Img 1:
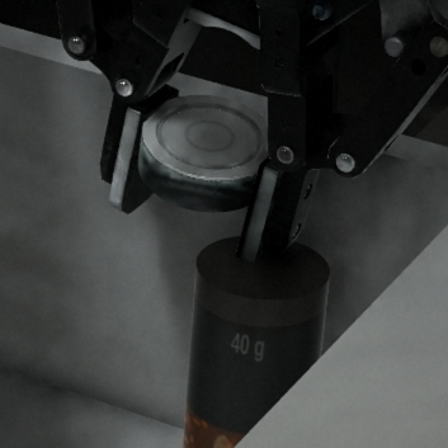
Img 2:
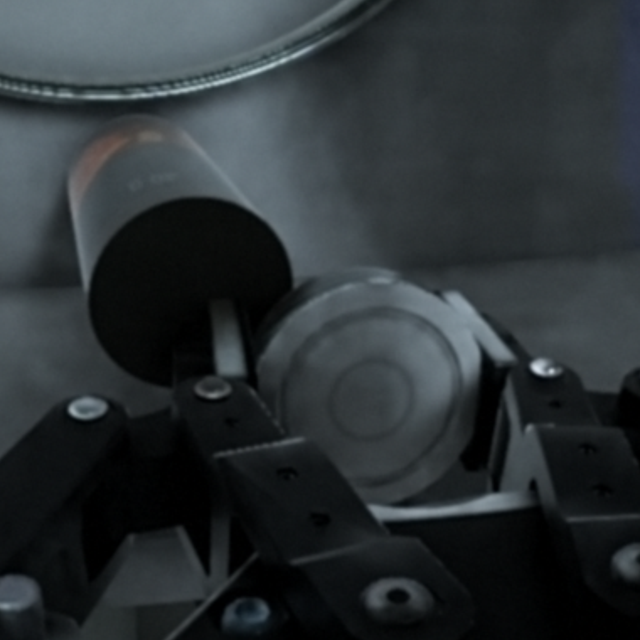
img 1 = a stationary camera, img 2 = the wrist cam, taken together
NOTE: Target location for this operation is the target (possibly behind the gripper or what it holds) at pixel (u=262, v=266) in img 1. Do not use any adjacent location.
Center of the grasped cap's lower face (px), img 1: [204, 169]

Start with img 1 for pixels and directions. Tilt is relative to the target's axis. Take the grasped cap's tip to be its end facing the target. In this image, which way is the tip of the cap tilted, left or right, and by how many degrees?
Left, 3.3 degrees

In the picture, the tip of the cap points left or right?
left
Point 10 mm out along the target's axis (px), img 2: [203, 318]

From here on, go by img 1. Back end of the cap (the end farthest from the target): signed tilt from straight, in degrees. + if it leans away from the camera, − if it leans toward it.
-12.2°
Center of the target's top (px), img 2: [193, 297]
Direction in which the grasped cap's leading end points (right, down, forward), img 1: [-0.14, 0.74, 0.66]
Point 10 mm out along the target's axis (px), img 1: [265, 236]
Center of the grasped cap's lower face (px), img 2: [354, 377]
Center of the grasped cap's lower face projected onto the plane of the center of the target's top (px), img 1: [199, 232]

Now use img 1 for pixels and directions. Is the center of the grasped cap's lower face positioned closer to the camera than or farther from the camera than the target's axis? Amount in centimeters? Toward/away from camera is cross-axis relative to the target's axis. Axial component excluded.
1.8 cm farther

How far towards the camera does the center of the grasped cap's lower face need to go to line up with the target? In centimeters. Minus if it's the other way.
1.8
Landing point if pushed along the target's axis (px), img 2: [316, 328]
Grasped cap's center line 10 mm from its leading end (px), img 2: [367, 395]
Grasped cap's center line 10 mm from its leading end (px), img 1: [208, 143]
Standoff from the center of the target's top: 2.2 cm
